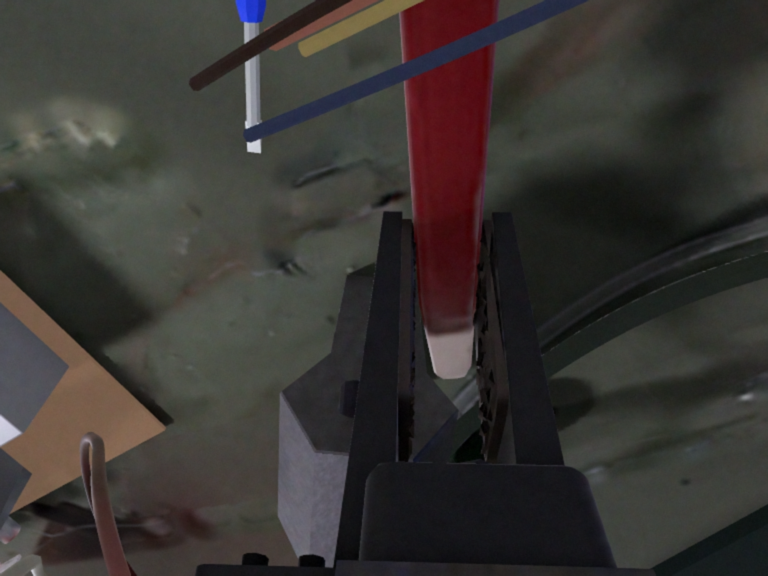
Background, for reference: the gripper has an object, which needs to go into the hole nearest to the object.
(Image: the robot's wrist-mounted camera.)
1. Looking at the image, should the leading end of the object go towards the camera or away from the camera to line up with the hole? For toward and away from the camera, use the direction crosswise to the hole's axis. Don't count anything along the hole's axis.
away
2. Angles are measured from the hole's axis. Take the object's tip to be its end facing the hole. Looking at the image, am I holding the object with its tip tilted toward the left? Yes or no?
No
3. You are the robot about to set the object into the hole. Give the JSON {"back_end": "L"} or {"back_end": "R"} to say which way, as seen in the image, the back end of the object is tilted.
{"back_end": "L"}
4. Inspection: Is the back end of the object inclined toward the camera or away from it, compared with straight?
The back end is inclined 2.1° toward the camera.
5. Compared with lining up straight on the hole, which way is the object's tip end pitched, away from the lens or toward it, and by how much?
Away from the lens, 2.1°
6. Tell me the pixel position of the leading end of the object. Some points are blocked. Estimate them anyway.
(450, 366)
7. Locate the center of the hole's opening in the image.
(369, 399)
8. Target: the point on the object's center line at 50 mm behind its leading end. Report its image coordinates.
(446, 176)
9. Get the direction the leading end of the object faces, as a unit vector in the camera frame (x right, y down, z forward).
[0.07, 0.84, 0.53]
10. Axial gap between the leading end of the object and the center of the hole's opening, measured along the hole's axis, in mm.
17.2 mm
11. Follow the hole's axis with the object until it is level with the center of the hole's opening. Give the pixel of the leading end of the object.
(441, 419)
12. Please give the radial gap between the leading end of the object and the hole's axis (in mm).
19.5 mm
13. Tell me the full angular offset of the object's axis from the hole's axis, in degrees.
9.0°
